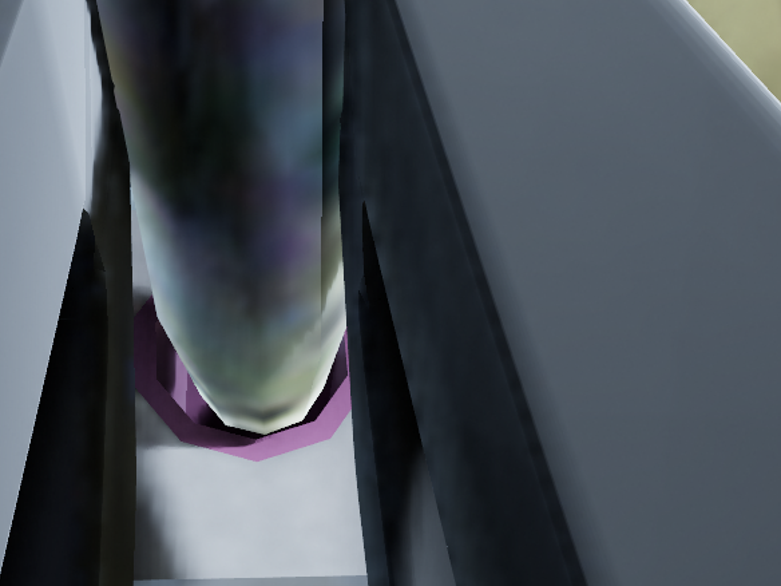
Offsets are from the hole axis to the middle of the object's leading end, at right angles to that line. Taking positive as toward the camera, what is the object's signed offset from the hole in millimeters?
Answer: +2.9 mm
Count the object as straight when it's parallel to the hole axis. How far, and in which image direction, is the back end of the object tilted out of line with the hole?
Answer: 3.9° to the left
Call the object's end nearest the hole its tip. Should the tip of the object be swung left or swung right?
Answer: It should be swung left.
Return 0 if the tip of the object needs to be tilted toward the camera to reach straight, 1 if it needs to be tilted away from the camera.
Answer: 0
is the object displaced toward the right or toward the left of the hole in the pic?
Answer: toward the right
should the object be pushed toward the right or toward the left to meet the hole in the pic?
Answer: toward the left
